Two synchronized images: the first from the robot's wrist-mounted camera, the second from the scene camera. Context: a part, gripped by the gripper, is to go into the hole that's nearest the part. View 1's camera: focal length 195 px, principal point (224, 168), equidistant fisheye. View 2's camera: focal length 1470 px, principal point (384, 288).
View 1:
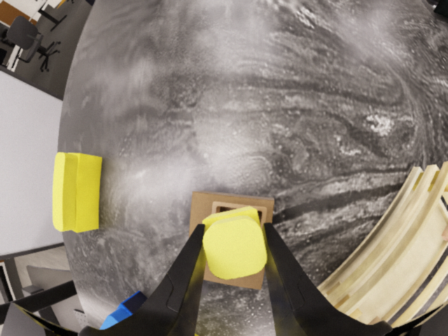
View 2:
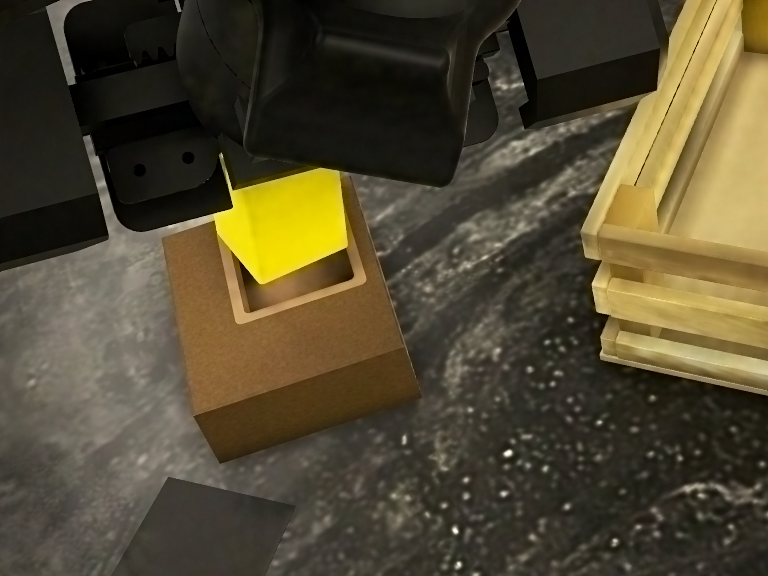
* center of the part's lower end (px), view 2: (281, 239)
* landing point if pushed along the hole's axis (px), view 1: (236, 228)
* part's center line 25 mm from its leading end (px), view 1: (235, 236)
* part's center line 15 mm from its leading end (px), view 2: (276, 202)
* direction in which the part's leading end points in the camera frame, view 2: [0.07, 0.74, 0.67]
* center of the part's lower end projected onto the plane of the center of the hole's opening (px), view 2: (287, 252)
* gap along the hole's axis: 6.4 mm
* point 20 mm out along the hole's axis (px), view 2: (272, 214)
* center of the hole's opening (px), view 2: (289, 256)
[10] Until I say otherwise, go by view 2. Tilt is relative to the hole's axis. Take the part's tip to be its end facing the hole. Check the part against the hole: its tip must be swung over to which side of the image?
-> Right
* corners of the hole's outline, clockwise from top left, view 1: (216, 205), (262, 211), (256, 255), (212, 248)
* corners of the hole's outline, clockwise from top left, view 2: (227, 234), (331, 200), (355, 278), (244, 314)
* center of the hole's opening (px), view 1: (236, 231)
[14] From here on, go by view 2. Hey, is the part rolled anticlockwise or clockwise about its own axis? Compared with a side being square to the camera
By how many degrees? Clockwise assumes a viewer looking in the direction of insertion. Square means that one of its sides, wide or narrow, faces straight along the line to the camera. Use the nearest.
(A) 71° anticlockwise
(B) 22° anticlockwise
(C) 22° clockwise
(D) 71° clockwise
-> B
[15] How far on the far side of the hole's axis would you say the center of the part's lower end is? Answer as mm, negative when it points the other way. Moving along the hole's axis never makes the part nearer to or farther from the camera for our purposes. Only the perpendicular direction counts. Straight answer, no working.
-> +1.9
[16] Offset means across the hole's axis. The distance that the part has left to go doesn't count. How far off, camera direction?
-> 1.9 mm too far from the camera.
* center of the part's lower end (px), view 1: (234, 230)
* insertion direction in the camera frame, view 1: [0.23, 0.08, 0.97]
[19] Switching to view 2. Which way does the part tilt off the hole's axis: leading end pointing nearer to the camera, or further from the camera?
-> nearer
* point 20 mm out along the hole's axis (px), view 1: (231, 237)
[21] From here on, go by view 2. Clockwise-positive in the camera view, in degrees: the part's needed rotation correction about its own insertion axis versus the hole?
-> 19°
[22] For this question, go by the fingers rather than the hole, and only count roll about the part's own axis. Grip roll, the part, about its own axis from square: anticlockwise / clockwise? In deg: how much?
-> anticlockwise, 11°
